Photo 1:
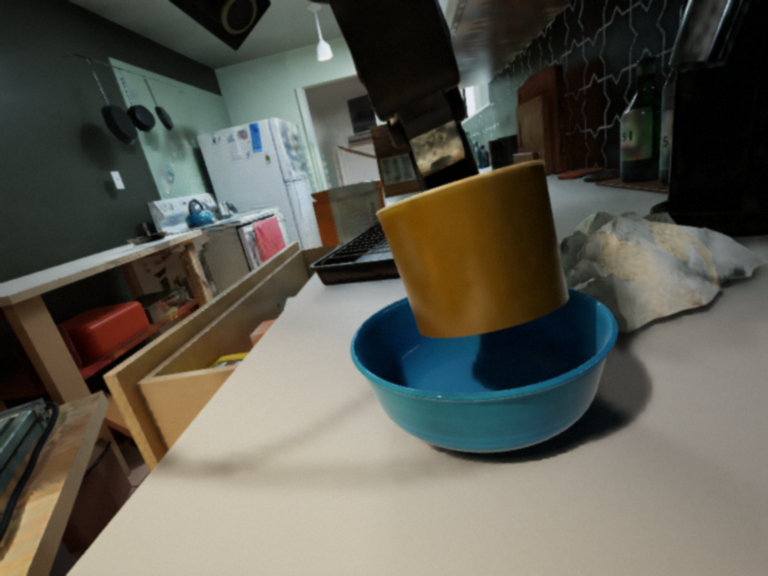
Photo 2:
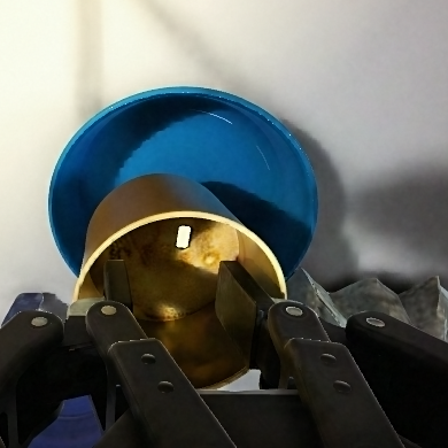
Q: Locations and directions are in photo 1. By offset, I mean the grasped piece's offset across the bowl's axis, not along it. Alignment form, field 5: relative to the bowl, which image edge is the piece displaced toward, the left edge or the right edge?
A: Right edge

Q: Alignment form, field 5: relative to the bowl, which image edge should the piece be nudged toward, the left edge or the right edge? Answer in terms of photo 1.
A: Left edge

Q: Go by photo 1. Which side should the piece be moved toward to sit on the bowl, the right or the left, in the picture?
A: left

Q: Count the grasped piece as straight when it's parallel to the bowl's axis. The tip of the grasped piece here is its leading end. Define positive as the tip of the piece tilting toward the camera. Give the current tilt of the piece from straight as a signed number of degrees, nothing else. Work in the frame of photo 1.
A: 8.9

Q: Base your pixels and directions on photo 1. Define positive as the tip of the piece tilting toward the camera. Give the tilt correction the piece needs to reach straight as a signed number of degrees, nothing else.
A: -8.9

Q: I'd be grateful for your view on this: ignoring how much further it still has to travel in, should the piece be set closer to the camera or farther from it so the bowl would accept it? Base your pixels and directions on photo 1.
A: farther

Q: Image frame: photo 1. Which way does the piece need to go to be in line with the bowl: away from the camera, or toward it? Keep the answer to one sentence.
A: It needs to go away from the camera.

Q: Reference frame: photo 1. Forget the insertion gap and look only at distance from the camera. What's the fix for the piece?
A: Move it away from the camera.

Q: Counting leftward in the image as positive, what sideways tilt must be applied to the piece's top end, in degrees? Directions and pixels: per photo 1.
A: -7.1°

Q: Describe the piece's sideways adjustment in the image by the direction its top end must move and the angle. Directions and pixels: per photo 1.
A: Right, 7.1°

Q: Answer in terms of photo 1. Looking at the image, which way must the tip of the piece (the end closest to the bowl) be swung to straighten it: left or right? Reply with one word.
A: left
